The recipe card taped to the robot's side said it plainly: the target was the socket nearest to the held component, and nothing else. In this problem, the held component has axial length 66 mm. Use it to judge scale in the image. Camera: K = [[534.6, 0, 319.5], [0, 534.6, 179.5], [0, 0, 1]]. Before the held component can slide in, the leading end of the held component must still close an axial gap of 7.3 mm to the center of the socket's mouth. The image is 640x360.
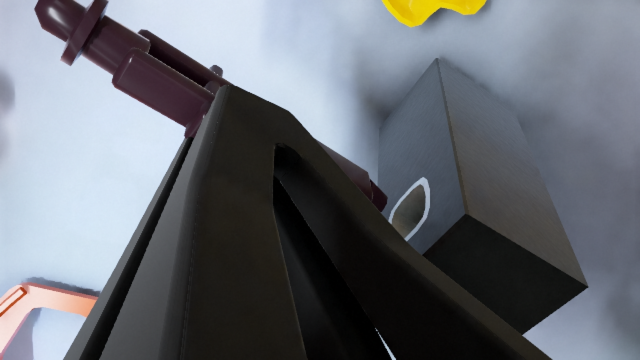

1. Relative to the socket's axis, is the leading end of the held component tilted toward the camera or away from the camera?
away

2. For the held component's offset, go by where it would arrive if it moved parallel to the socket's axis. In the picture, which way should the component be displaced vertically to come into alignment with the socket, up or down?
Up

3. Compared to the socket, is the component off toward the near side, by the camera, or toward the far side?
Toward the near side, 2.4 mm.

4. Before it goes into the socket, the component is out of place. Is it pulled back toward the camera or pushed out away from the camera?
Pulled back

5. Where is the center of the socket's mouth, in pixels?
[407, 214]

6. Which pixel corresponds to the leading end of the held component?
[377, 205]

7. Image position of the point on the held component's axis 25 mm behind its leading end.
[274, 143]

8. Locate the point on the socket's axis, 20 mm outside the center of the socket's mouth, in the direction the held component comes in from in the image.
[324, 165]

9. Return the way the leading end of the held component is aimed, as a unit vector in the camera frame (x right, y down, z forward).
[0.77, 0.46, 0.44]

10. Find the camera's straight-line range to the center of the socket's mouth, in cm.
11.0 cm

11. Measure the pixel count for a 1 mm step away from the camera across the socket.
1.9

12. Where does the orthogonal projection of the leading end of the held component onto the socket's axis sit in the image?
[378, 196]

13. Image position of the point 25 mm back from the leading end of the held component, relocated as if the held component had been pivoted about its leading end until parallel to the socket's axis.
[266, 141]

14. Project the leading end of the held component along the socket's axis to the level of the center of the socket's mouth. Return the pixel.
[407, 223]
